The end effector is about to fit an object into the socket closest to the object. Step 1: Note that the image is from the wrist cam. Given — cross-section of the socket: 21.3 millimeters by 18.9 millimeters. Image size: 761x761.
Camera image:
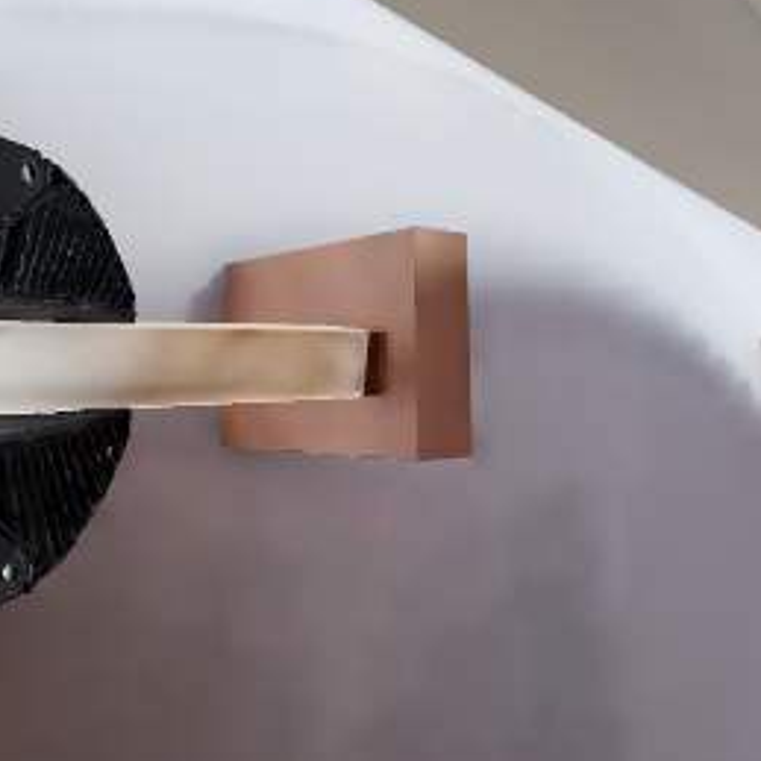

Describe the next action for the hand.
Swing the object's tail end 2° nearer to the camera, pivoting on its leading end. Roll it 7° anticlockwise, as seen from its tail end. Move the object 2 mm nearer to the camera. Then slide it straight in.
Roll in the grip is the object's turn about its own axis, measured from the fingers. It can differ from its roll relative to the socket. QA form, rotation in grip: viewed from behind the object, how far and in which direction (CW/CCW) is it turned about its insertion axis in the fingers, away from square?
6° CW
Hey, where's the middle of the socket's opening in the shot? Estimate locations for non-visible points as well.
x=360, y=362
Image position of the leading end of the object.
x=346, y=360
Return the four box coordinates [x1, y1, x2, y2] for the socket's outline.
[336, 325, 387, 397]
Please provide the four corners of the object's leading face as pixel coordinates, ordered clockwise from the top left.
x=327, y=325, x=370, y=330, x=366, y=397, x=322, y=388
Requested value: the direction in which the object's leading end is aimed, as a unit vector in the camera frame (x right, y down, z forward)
[0.76, 0.08, 0.65]
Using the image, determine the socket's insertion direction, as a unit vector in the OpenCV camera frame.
[0.73, 0.10, 0.67]
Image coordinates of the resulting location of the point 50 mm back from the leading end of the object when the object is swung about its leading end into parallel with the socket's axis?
x=181, y=357
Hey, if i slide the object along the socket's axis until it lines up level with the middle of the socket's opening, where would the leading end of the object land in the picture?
x=355, y=360
